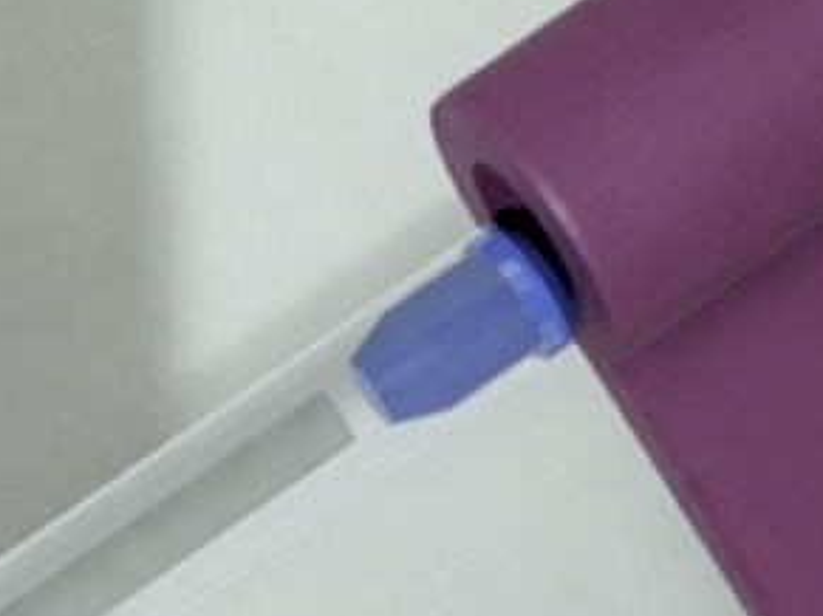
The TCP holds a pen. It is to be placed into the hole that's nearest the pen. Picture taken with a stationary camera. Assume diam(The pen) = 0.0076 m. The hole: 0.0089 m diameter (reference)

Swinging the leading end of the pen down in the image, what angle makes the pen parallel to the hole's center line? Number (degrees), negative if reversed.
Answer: 0
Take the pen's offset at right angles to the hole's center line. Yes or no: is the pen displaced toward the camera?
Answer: Yes
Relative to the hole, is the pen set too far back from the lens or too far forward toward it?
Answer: Too far forward toward the lens, 2.0 mm.
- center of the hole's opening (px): [523, 232]
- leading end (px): [543, 274]
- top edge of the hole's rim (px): [473, 161]
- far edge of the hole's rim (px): [507, 243]
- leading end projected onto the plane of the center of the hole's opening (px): [556, 265]
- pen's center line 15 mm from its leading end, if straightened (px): [307, 439]
